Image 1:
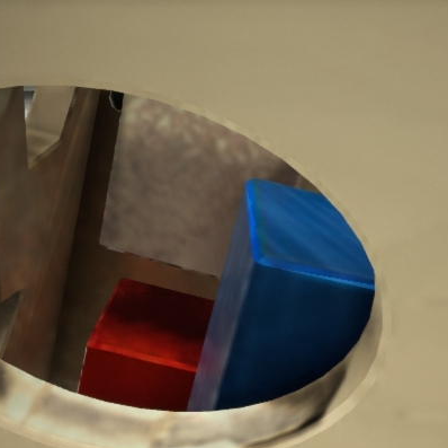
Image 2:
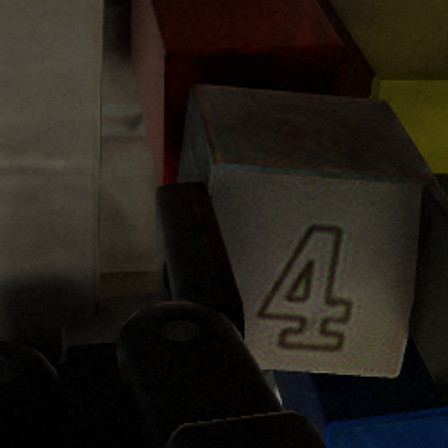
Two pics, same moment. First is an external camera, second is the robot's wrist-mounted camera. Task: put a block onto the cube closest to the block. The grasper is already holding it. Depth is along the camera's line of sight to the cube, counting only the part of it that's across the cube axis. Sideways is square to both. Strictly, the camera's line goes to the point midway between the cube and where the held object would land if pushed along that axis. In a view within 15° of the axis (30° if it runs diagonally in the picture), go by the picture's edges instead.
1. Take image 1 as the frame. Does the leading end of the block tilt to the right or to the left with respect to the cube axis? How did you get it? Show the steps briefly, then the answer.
Leading end at (201, 245)
20 mm back along its center line: (224, 138)
If it were straight, that would be at (227, 141)
The difference has a component of 3.1 px to the left
At about 5.84 px/mm, that's 3.1 / 5.84 = 0.5 mm
Its back end leans asin(0.5 / 20) = 1° that way, so its leading end points to the right
Answer: right
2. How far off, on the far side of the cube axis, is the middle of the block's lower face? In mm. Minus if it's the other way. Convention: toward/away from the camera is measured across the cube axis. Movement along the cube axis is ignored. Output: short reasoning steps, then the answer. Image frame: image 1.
Image 1: leading end at (201, 245), cube at (180, 324)
Image 2: leading end at (274, 181), cube at (253, 130)
Let g be the gap along the axis, d the offset away from image 1's camera, and s the offset to the right in image 1
s ≈ 0.3 mm
In image 1 it looks 14.7 mm out along the axis: 0.88 g + 0.47 d = 14.7
In image 2 it looks 8.1 mm out along the axis: 0.48 g - 0.82 d + 0.3 s = 8.1
Solving: g = 16.7 mm, d = 0.0 mm
Answer: 0.0
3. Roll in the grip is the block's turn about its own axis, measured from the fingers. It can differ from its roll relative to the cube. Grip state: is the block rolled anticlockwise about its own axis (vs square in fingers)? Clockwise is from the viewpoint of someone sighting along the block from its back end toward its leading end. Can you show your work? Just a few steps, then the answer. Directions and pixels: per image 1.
Across its leading end, its midline runs from (123, 224) to (278, 266)
Square in the fingers, that would run from (121, 227) to (279, 263)
So it's rolled about 8° clockwise
Answer: no
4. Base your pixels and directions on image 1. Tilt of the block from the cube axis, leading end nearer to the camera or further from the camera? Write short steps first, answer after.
Leading end at (201, 245)
20 mm back along its center line: (224, 138)
If it were straight, that would be at (227, 141)
The difference has a component of 1.7 px further from the camera
At about 1.45 px/mm, that's 1.7 / 1.45 = 1.2 mm
Its back end leans asin(1.2 / 20) = 3° that way, so its leading end points nearer to the camera
Answer: nearer
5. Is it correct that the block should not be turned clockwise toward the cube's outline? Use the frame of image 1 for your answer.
Yes
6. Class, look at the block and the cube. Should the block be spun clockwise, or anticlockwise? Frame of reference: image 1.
anticlockwise
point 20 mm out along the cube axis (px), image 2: (277, 192)
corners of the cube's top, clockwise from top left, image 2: (164, 51), (348, 44), (336, 205), (162, 212)
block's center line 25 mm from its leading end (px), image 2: (306, 265)
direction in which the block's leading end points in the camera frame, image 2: [-0.04, -0.36, 0.93]
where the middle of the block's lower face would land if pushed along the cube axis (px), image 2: (254, 130)
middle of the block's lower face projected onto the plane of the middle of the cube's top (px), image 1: (181, 324)
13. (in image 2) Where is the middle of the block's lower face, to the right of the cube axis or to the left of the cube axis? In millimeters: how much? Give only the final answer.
right, 0.3 mm
